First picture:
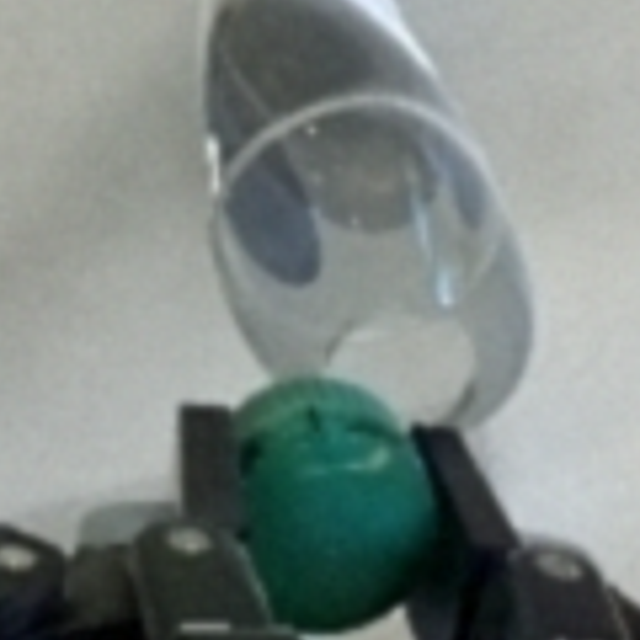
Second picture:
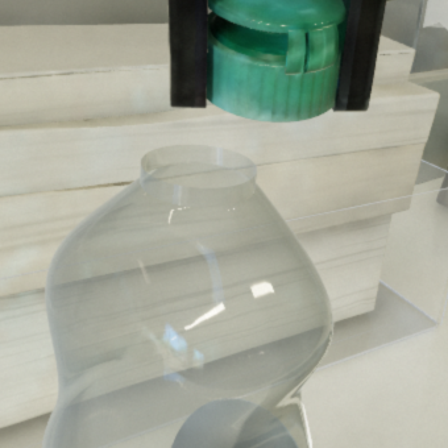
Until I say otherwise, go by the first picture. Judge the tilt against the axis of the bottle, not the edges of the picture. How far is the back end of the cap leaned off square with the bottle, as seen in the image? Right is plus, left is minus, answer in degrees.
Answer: 7°
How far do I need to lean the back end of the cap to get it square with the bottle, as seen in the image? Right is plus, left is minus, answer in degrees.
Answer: -7°
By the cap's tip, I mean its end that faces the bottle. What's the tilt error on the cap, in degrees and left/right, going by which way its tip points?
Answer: 7° left
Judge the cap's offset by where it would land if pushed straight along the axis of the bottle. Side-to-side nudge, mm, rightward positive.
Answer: 15 mm
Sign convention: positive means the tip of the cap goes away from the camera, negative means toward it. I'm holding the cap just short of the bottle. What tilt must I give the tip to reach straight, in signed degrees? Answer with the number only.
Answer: -11
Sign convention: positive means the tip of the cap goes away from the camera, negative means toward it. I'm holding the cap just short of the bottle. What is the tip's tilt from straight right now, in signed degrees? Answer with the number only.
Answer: 11
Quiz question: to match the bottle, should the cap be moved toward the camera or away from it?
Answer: Toward it
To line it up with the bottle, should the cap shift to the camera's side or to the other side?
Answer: the camera's side
